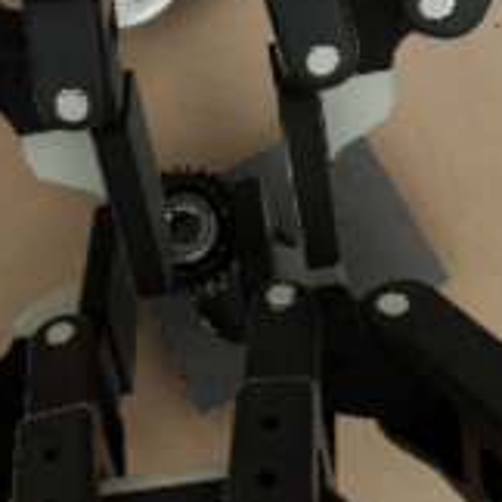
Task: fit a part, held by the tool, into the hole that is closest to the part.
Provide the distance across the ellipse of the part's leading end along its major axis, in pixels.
123
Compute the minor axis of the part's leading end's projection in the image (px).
119
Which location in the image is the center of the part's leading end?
(190, 237)
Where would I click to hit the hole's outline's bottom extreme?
(252, 346)
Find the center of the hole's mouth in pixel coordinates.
(250, 280)
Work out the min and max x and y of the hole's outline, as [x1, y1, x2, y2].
[189, 218, 312, 345]
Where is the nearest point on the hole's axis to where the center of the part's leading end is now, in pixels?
(248, 276)
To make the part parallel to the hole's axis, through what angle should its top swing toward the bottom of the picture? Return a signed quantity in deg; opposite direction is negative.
4.6
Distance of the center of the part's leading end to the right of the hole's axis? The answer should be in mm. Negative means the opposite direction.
-13.2
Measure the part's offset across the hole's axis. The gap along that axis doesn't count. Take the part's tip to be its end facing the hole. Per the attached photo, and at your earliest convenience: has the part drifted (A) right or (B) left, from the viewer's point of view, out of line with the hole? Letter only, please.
B
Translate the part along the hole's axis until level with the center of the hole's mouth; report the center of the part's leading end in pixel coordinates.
(196, 244)
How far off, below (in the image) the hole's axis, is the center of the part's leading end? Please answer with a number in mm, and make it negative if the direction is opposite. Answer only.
-8.9
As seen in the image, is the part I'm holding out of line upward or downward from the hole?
upward
